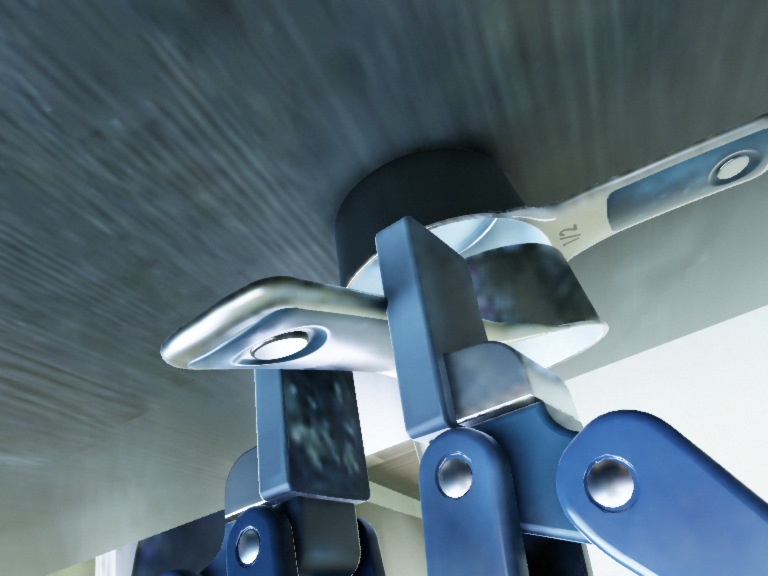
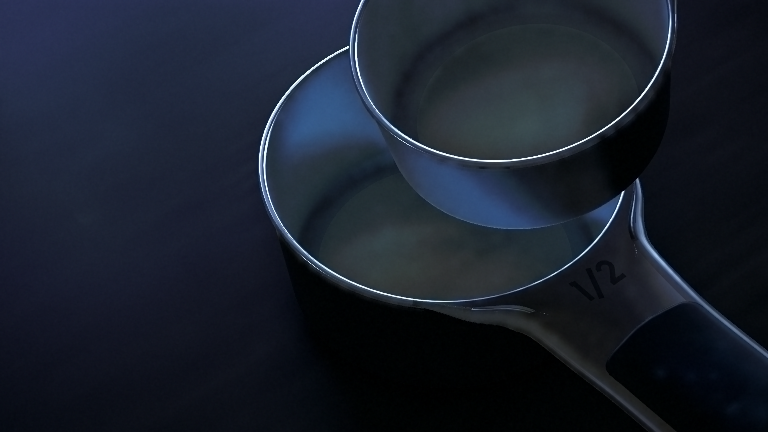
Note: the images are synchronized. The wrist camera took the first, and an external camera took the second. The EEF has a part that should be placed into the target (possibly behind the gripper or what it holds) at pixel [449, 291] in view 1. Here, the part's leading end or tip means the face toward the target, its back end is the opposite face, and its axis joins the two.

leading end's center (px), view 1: (473, 287)
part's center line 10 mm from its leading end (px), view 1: (485, 317)
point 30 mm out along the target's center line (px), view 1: (479, 372)
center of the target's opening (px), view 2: (444, 155)
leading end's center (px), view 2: (527, 114)
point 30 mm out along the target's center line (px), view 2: (444, 45)
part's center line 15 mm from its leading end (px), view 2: (517, 66)
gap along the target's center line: 10 mm
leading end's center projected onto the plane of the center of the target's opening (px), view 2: (525, 149)
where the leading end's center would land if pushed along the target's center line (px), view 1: (463, 261)
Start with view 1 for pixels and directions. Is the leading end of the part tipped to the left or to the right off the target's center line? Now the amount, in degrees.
0 deg
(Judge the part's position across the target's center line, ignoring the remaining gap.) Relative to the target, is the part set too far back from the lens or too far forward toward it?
Too far forward toward the lens, 14 mm.
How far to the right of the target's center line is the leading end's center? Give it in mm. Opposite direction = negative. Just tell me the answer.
7
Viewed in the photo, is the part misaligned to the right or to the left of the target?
Right
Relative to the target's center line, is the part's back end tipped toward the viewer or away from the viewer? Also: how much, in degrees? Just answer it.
11 deg away
